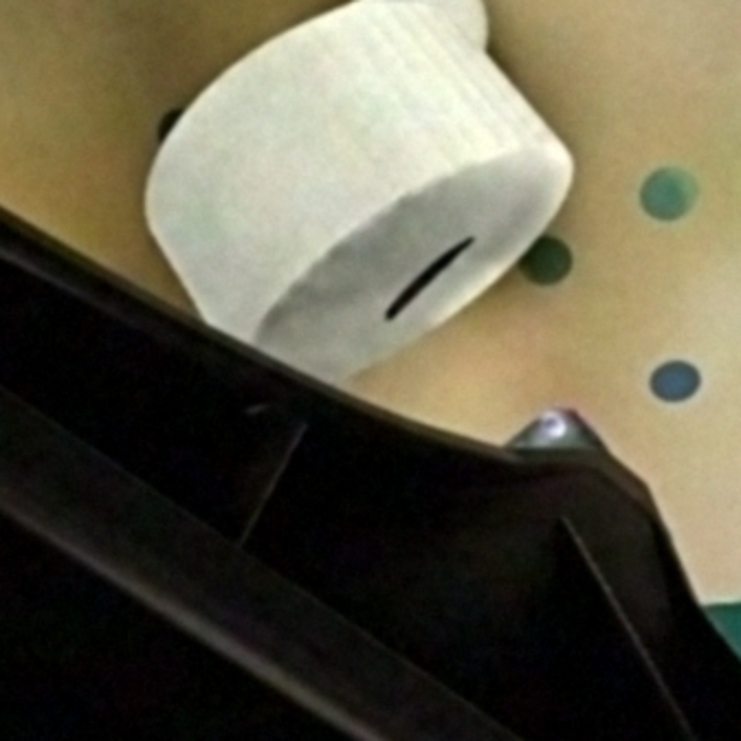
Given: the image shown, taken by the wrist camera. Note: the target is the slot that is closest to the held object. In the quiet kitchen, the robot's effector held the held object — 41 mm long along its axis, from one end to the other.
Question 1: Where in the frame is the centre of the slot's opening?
[422, 281]
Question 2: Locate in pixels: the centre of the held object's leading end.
[524, 428]
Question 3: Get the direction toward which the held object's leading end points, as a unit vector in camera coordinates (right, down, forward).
[-0.59, -0.77, 0.23]
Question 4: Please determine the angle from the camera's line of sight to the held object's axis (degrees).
88.4°
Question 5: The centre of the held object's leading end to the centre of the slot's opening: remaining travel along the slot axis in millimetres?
32.9 mm
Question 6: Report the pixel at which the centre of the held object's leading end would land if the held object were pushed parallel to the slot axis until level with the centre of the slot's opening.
[423, 287]
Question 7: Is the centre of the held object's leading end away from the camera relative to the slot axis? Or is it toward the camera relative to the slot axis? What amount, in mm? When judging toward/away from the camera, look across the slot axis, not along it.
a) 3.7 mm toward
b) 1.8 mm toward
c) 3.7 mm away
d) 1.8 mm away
c
